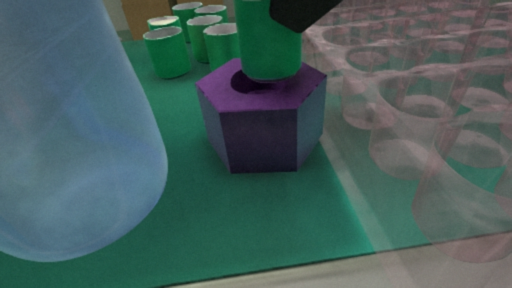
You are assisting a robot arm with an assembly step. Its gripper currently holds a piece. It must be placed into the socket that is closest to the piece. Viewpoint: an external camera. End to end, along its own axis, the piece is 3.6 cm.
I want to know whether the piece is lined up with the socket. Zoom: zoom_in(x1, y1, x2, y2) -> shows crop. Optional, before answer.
zoom_in(180, 0, 350, 170)
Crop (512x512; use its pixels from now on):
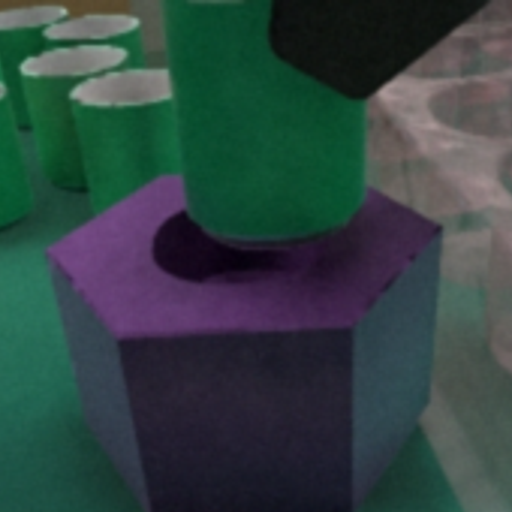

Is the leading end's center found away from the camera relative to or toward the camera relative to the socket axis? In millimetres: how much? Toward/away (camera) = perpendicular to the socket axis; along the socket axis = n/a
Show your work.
Leading end at (275, 218), socket at (239, 236)
Gap along the axis ≈ 3.6 mm
Pushed straight in, it lands at (277, 238)
Its miss has a component of 5.3 px toward the camera
Scale that way ≈ 2.72 px/mm
Offset = 5.3 / 2.72 = 1.9 mm
=> toward, 1.9 mm
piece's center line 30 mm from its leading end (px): (264, 16)
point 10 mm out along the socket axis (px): (234, 178)
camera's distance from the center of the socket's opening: 14.4 cm
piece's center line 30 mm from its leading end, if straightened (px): (265, 16)
